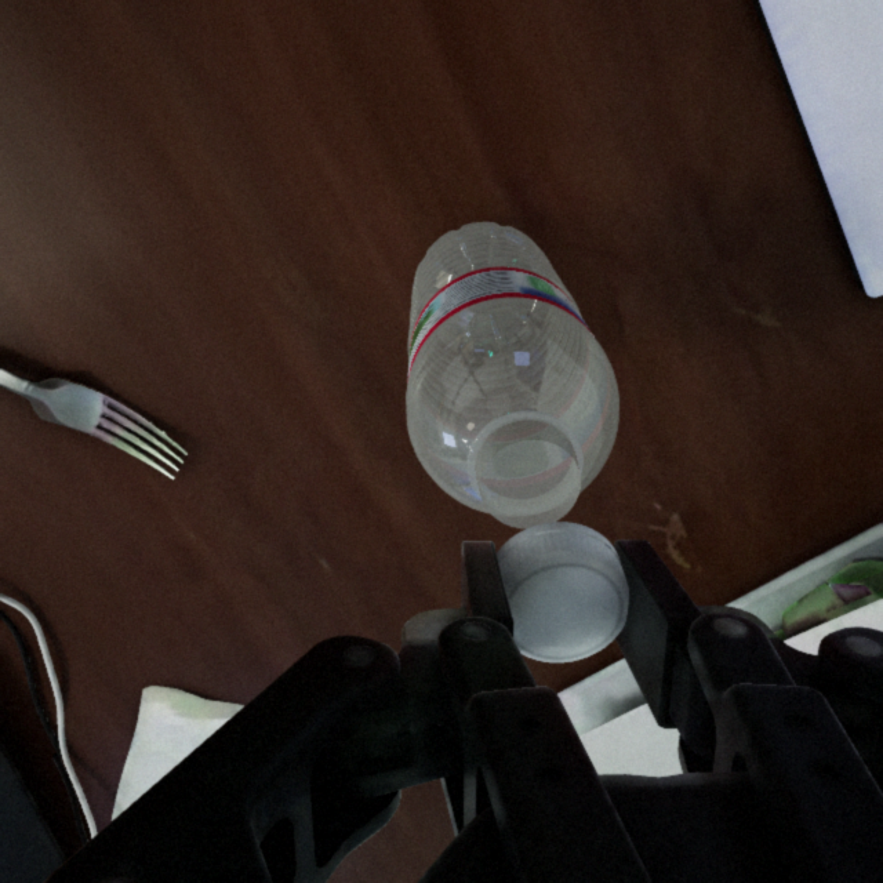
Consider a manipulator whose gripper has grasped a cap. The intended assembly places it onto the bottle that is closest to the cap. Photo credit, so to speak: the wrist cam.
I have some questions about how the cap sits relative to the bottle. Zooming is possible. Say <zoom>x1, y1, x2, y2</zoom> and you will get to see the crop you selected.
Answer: <zoom>410, 320, 740, 650</zoom>
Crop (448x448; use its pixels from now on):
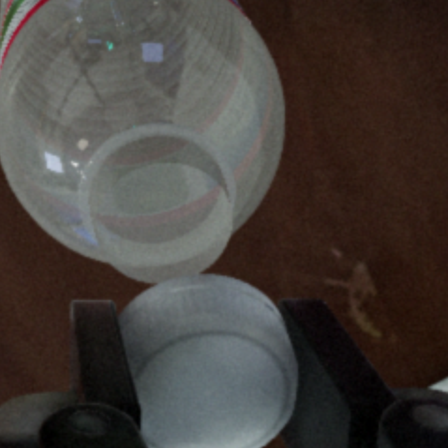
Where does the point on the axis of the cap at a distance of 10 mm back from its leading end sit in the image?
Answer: [206, 390]
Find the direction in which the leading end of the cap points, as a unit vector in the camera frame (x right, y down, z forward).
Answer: [-0.03, -0.44, 0.90]
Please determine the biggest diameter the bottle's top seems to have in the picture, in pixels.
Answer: 139
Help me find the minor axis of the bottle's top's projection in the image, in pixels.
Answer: 121
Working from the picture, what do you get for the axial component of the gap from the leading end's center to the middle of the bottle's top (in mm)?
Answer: 27.3
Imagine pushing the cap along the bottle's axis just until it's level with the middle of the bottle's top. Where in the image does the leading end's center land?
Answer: [174, 262]
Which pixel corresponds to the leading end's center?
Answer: [196, 350]
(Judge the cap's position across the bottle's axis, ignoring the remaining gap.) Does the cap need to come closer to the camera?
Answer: Yes.
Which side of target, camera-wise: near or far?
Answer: Far.
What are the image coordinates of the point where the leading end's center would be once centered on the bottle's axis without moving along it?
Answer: [184, 308]
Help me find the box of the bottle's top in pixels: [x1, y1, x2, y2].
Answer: [94, 162, 232, 284]
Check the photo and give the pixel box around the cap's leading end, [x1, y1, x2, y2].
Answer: [105, 273, 287, 422]
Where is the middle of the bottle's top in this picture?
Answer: [163, 225]
